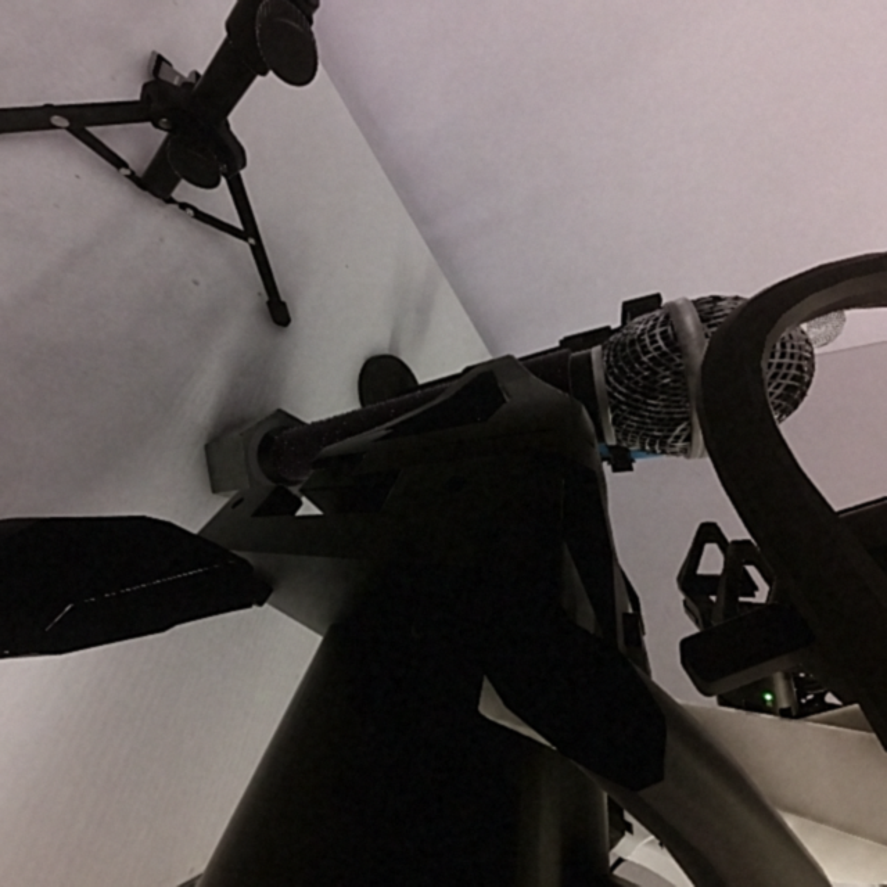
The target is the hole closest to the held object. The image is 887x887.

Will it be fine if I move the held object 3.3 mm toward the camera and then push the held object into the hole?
Yes. It's already straight, so go ahead.
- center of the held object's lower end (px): (295, 454)
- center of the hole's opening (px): (288, 456)
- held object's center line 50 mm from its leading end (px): (345, 445)
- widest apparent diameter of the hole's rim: 62 px
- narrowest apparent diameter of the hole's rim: 57 px
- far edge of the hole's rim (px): (314, 450)
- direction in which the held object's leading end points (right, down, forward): [-0.85, 0.13, 0.51]
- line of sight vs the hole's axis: 33°
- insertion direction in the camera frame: [-0.85, 0.14, 0.50]
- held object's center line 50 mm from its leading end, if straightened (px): (346, 444)
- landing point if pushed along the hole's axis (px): (293, 455)
